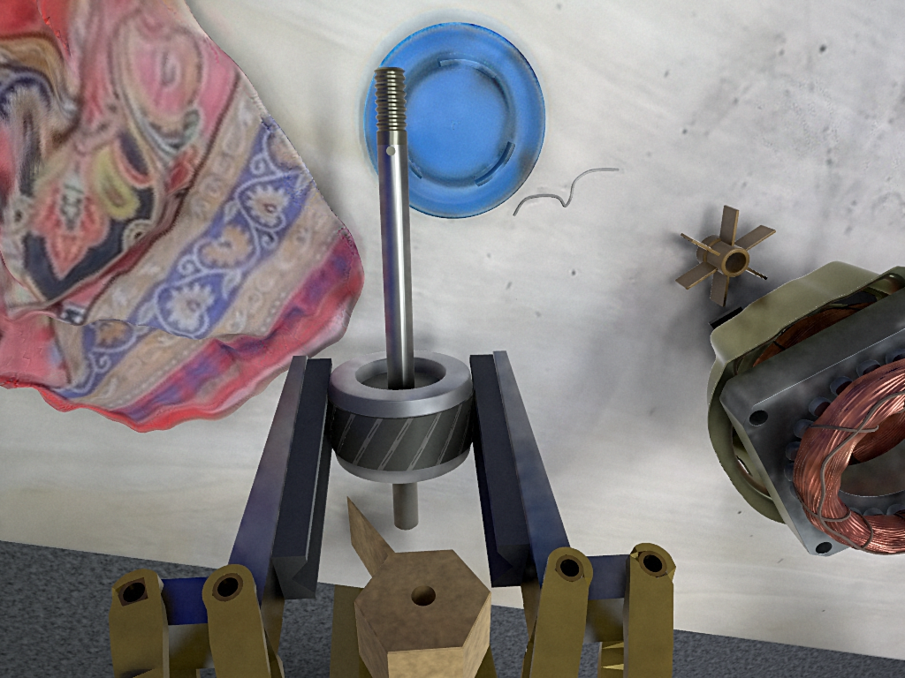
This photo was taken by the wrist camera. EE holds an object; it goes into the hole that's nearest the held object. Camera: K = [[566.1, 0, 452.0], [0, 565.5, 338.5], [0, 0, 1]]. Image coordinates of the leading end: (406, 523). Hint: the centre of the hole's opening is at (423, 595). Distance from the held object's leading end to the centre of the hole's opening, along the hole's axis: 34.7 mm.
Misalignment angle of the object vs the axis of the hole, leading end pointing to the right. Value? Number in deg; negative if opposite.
0
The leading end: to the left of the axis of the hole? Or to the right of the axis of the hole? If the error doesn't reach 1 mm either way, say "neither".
Left
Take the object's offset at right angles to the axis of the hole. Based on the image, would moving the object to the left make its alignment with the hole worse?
Yes
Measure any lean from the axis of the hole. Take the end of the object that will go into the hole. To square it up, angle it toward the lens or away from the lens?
Away from the lens
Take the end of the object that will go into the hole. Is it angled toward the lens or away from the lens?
Toward the lens
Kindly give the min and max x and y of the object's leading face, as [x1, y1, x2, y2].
[394, 516, 418, 531]
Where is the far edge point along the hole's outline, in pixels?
(422, 585)
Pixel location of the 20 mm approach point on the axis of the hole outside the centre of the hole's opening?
(422, 554)
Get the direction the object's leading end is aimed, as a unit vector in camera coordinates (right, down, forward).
[0.01, 0.95, 0.30]
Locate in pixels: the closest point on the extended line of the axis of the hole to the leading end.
(421, 522)
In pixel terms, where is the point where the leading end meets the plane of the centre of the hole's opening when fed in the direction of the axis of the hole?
(409, 597)
